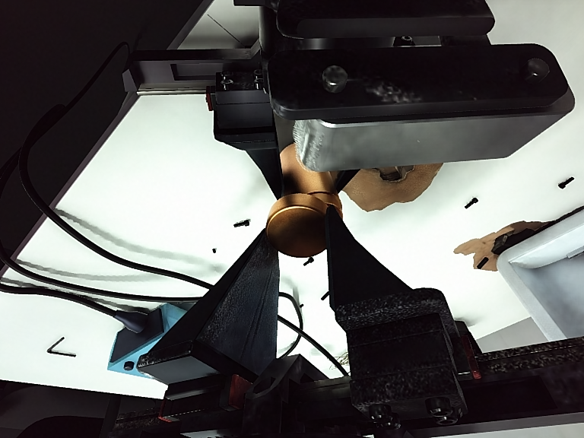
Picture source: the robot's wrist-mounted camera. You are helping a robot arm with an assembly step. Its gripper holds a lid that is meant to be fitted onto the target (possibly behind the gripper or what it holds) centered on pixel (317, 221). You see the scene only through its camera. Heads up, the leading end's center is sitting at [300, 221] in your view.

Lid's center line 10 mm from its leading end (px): [299, 233]
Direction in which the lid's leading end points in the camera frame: [0.08, -0.60, 0.80]

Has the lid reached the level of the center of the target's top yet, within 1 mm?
No
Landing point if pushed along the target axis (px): [295, 201]

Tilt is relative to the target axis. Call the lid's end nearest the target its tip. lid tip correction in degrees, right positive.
-11

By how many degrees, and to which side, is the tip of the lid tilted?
11° to the right

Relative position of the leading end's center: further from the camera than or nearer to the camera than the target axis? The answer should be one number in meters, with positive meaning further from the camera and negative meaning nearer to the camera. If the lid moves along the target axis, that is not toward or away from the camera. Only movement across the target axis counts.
-0.020

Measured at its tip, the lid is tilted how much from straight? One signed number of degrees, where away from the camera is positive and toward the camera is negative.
+11°

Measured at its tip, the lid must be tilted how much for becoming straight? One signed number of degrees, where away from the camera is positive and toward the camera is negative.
-11°
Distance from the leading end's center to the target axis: 0.022 m
